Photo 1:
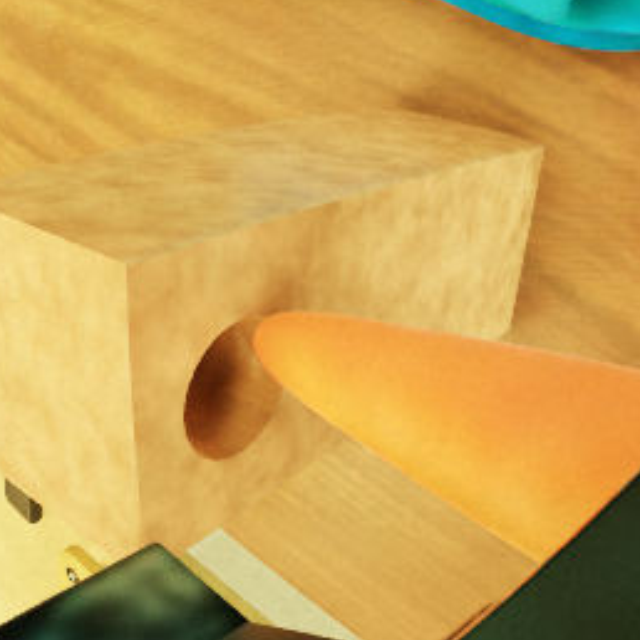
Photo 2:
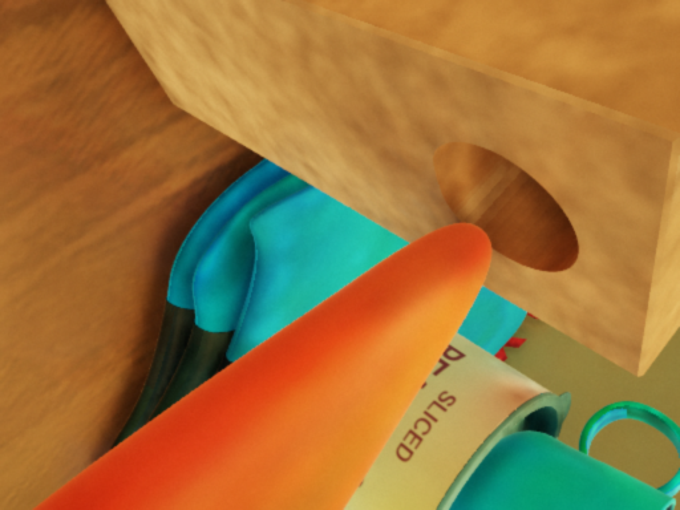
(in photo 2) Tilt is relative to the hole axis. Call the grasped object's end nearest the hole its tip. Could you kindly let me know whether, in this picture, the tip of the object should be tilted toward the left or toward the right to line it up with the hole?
The tip should be tilted toward the left.
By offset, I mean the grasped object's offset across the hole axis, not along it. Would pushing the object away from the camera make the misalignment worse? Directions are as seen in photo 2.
Yes
